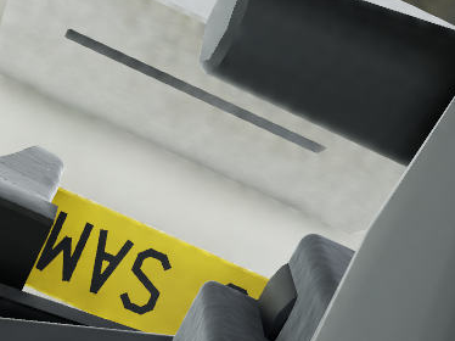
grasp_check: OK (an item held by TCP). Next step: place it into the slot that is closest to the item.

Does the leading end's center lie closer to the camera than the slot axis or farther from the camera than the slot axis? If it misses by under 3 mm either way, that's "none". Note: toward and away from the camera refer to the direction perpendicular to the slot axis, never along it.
none
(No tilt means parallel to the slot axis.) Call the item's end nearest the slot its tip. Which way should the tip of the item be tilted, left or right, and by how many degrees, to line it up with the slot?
Left, 2 degrees
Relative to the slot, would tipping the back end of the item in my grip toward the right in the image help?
Yes
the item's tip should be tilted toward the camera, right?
no
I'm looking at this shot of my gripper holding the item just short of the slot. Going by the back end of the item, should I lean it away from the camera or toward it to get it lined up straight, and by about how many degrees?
Toward the camera, 16°
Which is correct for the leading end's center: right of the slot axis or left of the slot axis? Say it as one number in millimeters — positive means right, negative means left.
7.5
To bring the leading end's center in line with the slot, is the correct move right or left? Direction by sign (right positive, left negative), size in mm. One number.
-7.5
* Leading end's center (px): [184, 241]
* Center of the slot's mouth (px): [195, 92]
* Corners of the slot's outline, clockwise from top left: [68, 27], [328, 148], [317, 153], [64, 36]
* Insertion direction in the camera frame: [0.37, -0.87, 0.33]
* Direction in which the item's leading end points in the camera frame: [0.40, -0.91, 0.05]
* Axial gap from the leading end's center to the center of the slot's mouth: 26.1 mm
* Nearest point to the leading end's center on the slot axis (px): [143, 225]
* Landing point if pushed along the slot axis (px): [235, 106]
